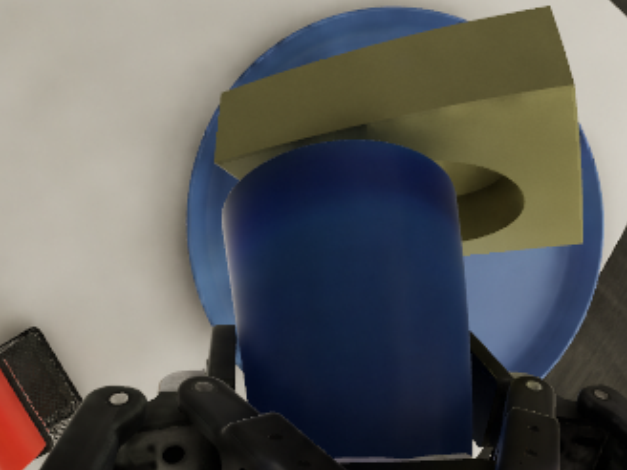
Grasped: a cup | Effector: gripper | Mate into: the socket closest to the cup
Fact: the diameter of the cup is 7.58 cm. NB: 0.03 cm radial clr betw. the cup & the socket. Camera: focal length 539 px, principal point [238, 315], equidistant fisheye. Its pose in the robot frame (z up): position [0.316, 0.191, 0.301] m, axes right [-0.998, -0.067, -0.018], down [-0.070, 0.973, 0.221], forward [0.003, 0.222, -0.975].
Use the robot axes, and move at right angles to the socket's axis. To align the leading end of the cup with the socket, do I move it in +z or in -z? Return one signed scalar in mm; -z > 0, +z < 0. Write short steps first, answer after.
Move right ≈ 29.9 mm, along [-0.96, -0.12, 0.25]
Move away from the camera ≈ 30.4 mm, along [-0.28, 0.41, -0.87]
z: 29.9 × 0.25 + 30.4 × -0.87 = -19.0 mm
Answer: 19.0
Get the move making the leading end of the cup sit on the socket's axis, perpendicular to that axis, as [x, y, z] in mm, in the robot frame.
[-37.2, 8.9, -18.9]
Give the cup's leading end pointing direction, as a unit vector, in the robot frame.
[0.08, -0.80, -0.59]
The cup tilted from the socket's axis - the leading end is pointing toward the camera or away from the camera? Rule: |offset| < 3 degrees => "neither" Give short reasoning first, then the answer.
If it were straight, the cup would be seen about 67° from end-on
It's seen about 57° from end-on
Its rear end leans 67 - 57 = 10° toward the camera, so its leading end points away from the camera
Answer: away
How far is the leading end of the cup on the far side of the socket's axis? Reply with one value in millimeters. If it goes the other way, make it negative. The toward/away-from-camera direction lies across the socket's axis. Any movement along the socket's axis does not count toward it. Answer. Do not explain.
-30.4
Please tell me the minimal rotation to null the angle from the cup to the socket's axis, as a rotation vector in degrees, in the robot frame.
[-11, 2, -4]
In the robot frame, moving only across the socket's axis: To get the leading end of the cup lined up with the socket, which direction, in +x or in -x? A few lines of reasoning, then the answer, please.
Move right ≈ 29.9 mm, along [-0.96, -0.12, 0.25]
Move away from the camera ≈ 30.4 mm, along [-0.28, 0.41, -0.87]
x: 29.9 × -0.96 + 30.4 × -0.28 = -37.2 mm
Answer: -x
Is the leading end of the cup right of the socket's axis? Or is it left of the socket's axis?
left
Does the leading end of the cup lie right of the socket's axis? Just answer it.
no
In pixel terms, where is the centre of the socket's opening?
[425, 210]
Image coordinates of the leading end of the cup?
[340, 217]
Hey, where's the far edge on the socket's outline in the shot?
[420, 245]
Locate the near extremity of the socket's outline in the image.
[432, 160]
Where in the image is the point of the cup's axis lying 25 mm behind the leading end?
[349, 287]
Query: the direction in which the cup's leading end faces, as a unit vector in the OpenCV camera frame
[-0.02, -0.92, 0.40]
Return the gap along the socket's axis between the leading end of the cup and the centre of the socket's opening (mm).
15.9
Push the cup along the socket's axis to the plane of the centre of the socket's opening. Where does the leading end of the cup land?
[340, 173]
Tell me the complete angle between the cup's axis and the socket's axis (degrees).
12
